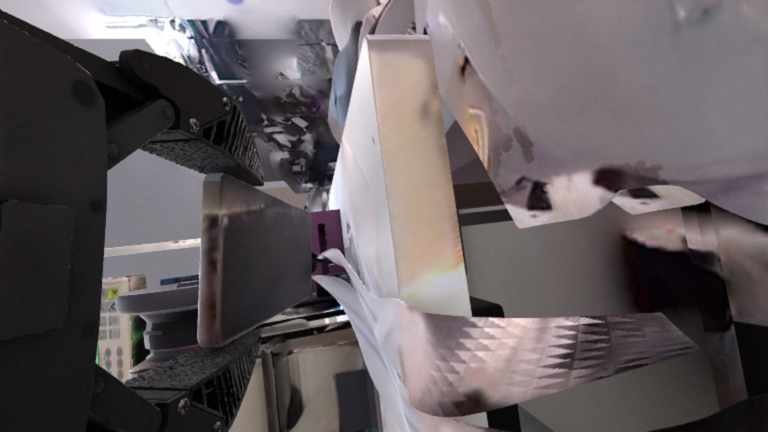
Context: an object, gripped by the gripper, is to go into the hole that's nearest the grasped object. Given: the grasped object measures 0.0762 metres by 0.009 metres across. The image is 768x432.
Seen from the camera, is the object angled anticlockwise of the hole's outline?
No
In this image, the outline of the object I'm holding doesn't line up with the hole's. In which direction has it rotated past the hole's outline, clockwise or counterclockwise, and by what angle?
Clockwise, 6°.
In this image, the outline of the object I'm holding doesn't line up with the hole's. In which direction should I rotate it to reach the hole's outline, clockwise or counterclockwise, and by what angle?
Counterclockwise, 6°.
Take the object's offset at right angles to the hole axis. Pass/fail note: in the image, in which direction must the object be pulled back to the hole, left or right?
Right
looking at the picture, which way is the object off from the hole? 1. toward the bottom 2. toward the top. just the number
1
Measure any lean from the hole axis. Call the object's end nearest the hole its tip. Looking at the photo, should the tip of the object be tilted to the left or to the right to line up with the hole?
To the left.
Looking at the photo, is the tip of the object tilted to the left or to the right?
To the right.
